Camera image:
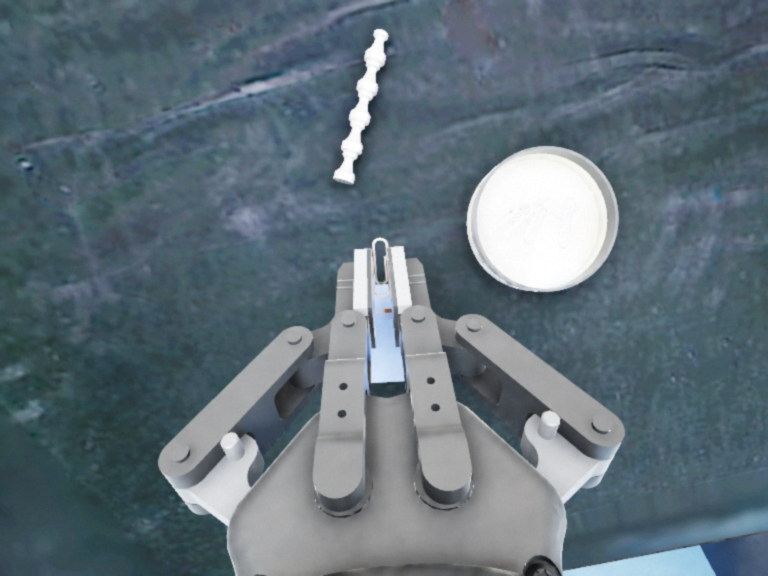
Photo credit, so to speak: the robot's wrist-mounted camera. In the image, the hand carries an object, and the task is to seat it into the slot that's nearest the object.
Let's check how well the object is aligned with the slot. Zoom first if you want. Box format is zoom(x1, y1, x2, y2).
zoom(320, 220, 440, 340)
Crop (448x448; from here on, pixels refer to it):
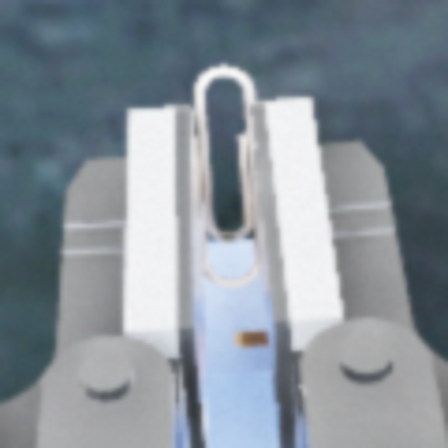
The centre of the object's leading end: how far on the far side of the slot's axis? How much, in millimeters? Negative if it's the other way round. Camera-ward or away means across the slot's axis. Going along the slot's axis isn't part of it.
-0.2
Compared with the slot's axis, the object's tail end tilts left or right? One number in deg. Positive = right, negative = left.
-1
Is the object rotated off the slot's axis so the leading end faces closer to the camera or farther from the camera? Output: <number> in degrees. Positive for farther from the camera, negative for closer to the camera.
-1
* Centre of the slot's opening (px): [277, 337]
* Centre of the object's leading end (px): [234, 287]
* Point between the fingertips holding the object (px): [227, 207]
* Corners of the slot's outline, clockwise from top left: [236, 332], [317, 327], [319, 342], [237, 346]
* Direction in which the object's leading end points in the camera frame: [0.06, 0.87, 0.50]
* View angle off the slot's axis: 57 degrees
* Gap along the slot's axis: 7.4 mm
